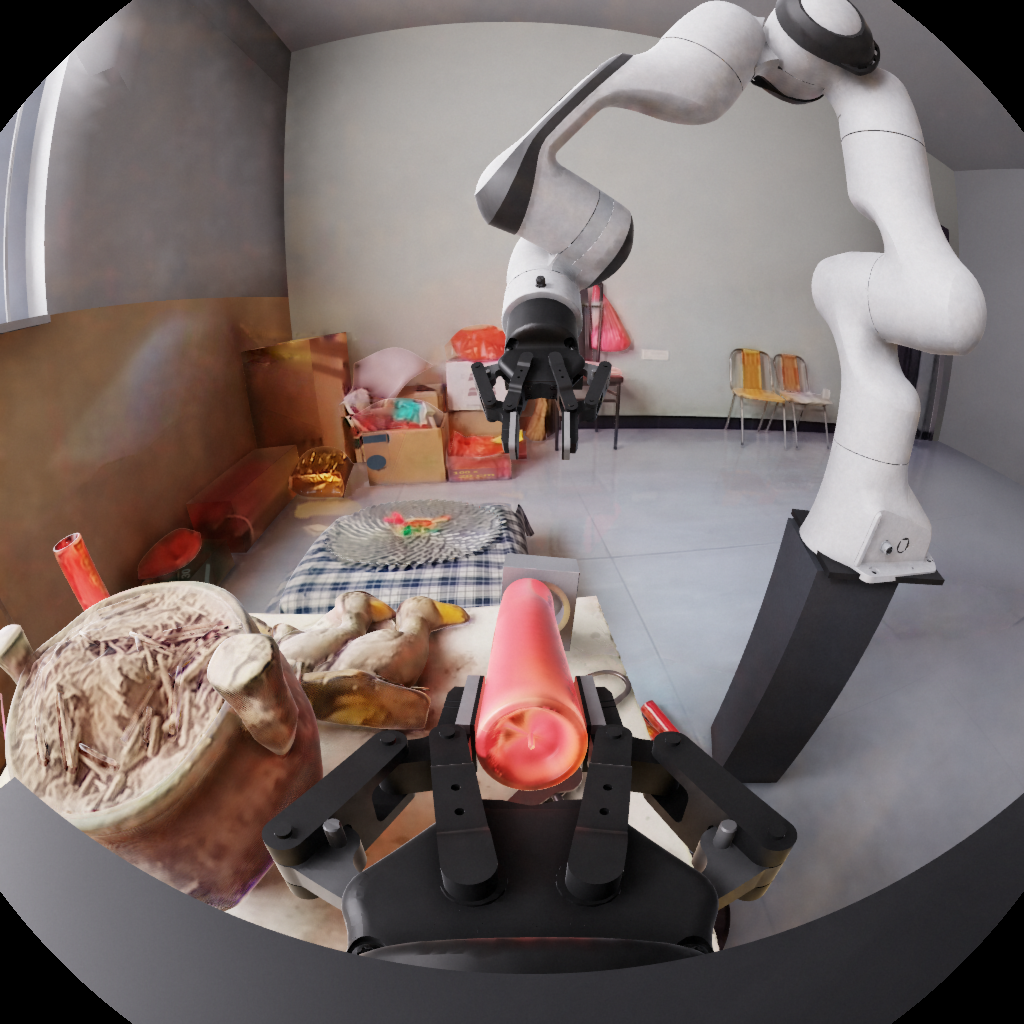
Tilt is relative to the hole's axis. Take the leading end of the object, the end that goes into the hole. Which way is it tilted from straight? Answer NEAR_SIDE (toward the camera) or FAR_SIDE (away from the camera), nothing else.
FAR_SIDE
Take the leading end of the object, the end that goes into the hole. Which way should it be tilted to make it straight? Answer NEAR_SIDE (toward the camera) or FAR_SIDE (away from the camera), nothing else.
NEAR_SIDE
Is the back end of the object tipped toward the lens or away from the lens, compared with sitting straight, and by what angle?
Toward the lens, 6°
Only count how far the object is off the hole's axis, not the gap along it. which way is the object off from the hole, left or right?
left
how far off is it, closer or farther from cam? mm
closer, 7.5 mm
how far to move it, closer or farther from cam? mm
farther, 7.5 mm
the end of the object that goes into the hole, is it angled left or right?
left
